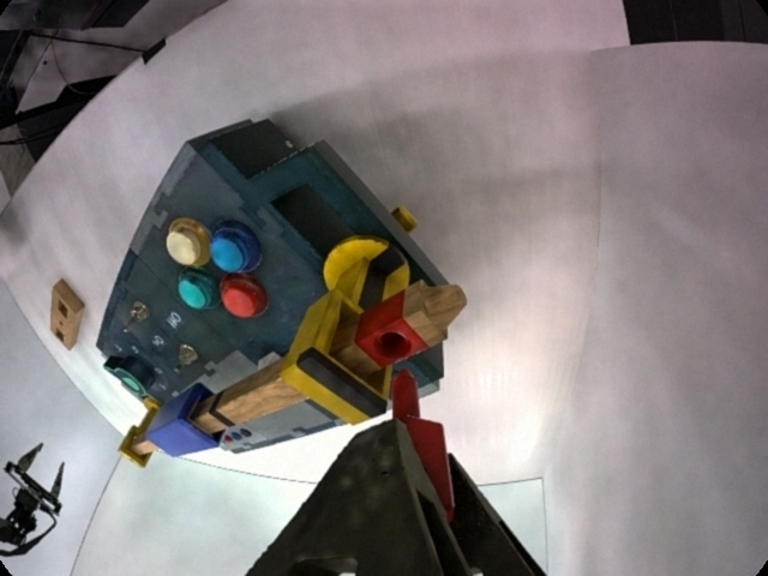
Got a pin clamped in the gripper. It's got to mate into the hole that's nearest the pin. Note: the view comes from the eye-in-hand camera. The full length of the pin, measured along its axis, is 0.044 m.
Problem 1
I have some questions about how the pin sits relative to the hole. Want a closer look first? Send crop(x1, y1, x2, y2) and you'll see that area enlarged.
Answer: crop(350, 300, 550, 500)
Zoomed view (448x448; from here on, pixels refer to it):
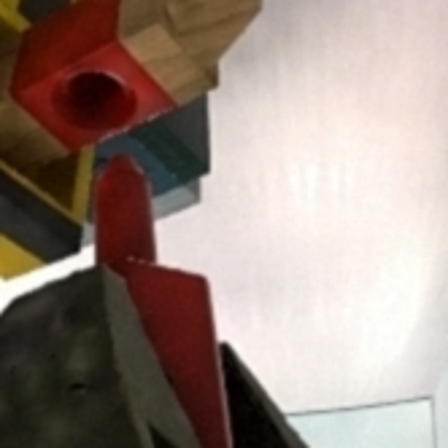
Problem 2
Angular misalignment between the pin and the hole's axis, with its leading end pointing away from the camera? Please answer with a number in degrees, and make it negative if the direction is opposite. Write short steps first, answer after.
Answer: If it were straight, the pin would be seen about 50° from end-on
It's seen about 45° from end-on
Its rear end leans 50 - 45 = 5° toward the camera, so its leading end points away from the camera
So: 5
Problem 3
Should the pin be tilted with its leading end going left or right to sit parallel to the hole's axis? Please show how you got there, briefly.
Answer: Leading end at [120, 161]
20 mm back along its center line: [127, 288]
If it were straight, that would be at [108, 295]
The difference has a component of 17.9 px right
At about 9.2 px/mm, that's 17.9 / 9.2 = 1.9 mm
Its rear end leans asin(1.9 / 20) = 5° that way, so its leading end points left
So: Right
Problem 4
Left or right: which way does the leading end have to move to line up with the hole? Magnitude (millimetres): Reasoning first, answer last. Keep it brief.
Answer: Leading end at [120, 161], hole at [93, 101]
Gap along the axis ≈ 14.5 mm
Pushed straight in, it lands at [127, 84]
Its miss has a component of 31.2 px right
Scale that way ≈ 6.96 px/mm
Offset = 31.2 / 6.96 = 4.5 mm
So: Left, 4.5 mm
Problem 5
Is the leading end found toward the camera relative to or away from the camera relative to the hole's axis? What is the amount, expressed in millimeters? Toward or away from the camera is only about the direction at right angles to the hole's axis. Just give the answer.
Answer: Toward, 4.3 mm
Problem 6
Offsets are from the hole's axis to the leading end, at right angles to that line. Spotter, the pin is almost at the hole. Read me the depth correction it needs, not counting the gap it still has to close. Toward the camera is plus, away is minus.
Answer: -4.3 mm
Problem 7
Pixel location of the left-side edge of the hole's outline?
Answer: [54, 97]
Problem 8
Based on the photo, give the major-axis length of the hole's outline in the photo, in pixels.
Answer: 79 px
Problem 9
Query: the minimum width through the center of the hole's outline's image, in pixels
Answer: 55 px
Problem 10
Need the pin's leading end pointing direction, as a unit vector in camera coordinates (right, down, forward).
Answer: [0.01, -0.50, 0.86]
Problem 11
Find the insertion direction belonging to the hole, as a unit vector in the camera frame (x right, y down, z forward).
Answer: [0.11, -0.57, 0.81]
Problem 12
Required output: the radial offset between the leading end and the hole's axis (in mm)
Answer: 6.2 mm
